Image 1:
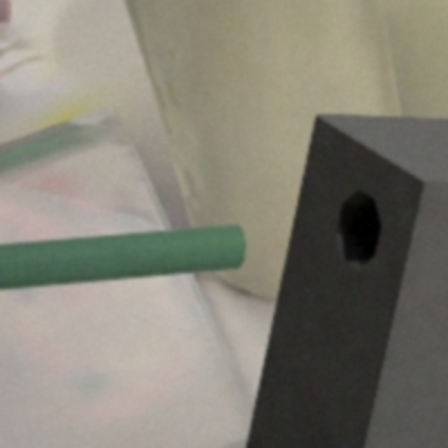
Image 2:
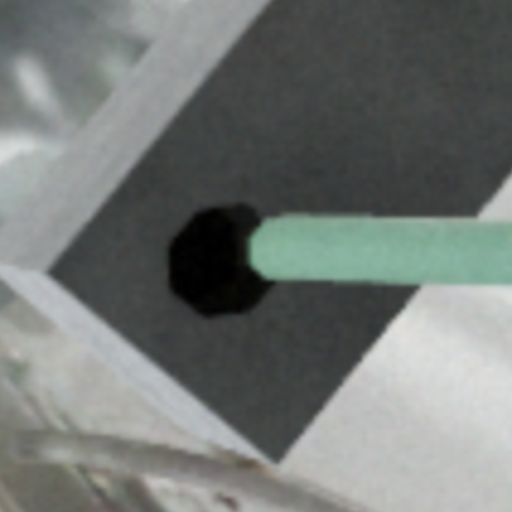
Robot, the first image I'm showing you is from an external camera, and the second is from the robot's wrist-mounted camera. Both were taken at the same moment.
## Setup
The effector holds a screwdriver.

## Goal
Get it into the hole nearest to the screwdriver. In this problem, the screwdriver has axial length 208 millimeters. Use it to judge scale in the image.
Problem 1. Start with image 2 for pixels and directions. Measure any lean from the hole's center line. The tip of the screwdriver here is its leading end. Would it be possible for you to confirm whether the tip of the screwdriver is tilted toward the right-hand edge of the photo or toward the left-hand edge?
It is tilted toward the left-hand edge.
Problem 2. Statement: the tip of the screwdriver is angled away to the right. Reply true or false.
false
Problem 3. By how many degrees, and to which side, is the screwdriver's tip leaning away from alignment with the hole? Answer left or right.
8 degrees, left
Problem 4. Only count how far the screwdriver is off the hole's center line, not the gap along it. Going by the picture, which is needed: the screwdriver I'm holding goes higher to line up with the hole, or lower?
lower
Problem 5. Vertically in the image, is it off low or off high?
High
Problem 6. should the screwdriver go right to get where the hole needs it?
no
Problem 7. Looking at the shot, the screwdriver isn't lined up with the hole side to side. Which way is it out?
Right
